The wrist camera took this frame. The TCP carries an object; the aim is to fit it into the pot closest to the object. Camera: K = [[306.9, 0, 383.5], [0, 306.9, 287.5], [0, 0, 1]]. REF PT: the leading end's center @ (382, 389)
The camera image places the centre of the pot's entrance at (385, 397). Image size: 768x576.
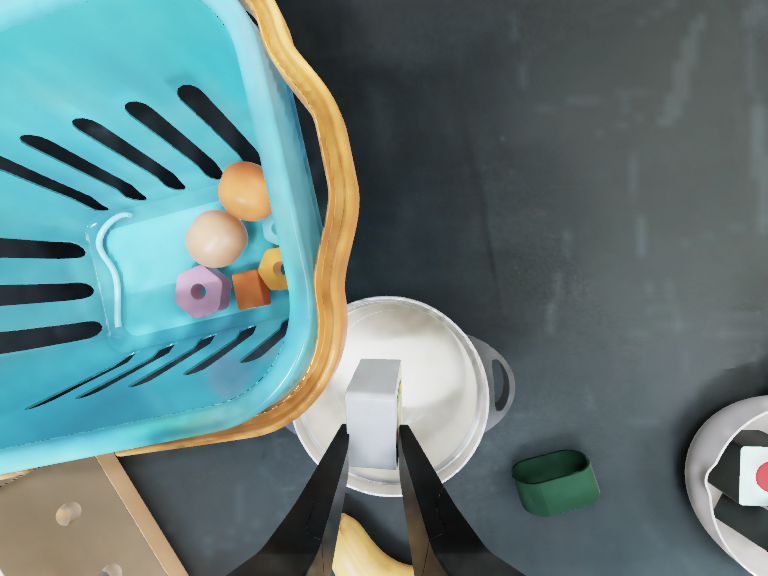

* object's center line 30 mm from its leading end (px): (373, 424)
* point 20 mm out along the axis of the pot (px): (382, 411)
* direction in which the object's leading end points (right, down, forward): [0.13, -0.21, 0.97]
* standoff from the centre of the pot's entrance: 9.8 mm
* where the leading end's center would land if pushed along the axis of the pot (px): (384, 383)
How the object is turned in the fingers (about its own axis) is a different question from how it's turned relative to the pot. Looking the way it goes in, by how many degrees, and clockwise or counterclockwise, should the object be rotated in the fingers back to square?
It should be rotated 4.0° clockwise back to square.
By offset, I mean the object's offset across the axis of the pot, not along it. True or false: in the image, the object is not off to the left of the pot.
False
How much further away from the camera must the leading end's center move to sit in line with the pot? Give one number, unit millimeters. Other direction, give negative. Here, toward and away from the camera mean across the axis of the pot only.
+7.4
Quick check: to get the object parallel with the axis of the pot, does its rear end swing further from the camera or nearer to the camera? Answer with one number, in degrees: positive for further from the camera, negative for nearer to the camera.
-11.3
